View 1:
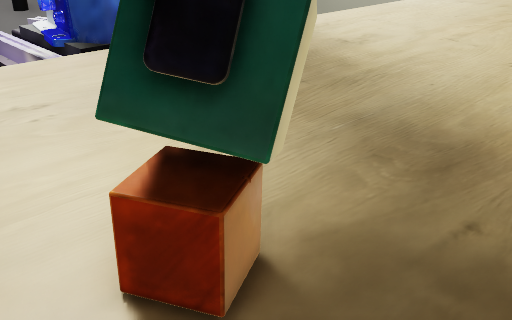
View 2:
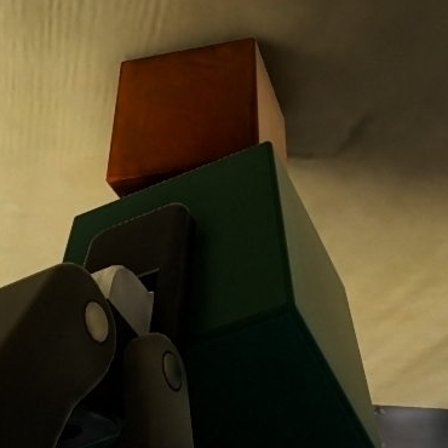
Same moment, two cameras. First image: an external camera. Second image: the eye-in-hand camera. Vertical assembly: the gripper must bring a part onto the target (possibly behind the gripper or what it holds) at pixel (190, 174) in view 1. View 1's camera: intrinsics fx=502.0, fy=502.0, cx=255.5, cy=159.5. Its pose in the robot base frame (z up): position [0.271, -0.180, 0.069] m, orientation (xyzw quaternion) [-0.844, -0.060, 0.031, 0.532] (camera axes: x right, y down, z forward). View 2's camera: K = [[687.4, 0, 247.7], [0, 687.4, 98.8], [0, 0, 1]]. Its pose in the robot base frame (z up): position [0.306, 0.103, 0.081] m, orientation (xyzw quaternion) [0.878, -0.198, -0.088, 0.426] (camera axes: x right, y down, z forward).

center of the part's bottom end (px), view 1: [200, 137]
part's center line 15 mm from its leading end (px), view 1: [211, 91]
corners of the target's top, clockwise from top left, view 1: [105, 192], [165, 143], [264, 159], [222, 214]
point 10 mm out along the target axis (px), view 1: [188, 147]
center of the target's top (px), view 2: [203, 209]
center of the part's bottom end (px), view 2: [215, 252]
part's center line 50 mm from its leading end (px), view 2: [215, 439]
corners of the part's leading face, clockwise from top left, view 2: [72, 215], [270, 137], [346, 287], [169, 348]
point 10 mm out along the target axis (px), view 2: [202, 244]
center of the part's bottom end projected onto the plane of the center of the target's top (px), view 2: [216, 204]
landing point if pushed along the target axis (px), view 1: [201, 174]
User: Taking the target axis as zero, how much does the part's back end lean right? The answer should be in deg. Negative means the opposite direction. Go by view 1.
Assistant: +16
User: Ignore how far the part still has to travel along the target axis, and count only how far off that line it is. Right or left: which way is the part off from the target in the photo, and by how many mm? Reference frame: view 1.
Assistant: Right, 3.8 mm
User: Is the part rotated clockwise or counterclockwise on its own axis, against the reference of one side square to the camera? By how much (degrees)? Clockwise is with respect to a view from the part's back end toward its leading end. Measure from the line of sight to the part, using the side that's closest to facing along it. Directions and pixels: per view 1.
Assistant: clockwise, 12 degrees
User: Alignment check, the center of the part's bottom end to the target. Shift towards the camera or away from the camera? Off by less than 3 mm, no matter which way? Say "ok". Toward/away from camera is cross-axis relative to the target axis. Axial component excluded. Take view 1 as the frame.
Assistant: ok
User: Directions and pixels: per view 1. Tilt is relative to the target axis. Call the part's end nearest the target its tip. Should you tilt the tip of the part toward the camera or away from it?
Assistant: away
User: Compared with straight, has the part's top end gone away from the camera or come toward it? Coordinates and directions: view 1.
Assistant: Away
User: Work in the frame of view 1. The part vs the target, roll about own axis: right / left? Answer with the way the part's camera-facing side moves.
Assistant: right
